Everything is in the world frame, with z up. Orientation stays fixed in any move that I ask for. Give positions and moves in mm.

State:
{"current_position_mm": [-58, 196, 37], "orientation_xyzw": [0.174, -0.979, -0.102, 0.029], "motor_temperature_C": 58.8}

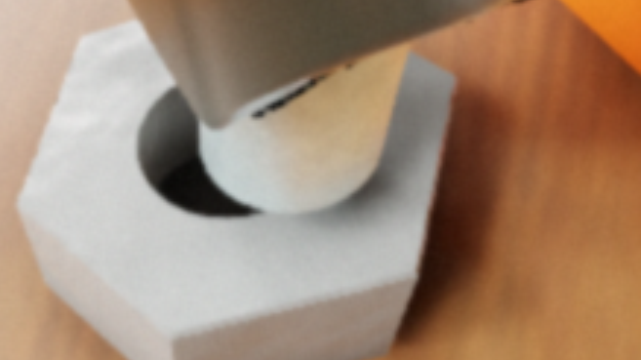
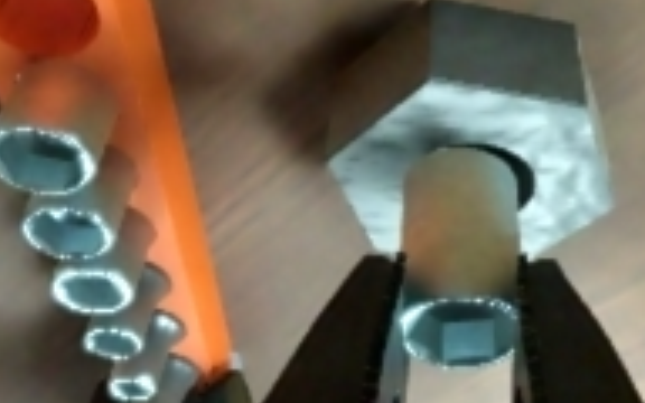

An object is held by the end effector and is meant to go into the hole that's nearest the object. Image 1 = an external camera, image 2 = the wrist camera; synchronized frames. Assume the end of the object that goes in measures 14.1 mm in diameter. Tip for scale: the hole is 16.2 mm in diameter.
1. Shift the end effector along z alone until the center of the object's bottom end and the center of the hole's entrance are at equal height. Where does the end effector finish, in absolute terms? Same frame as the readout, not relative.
[-58, 196, 32]
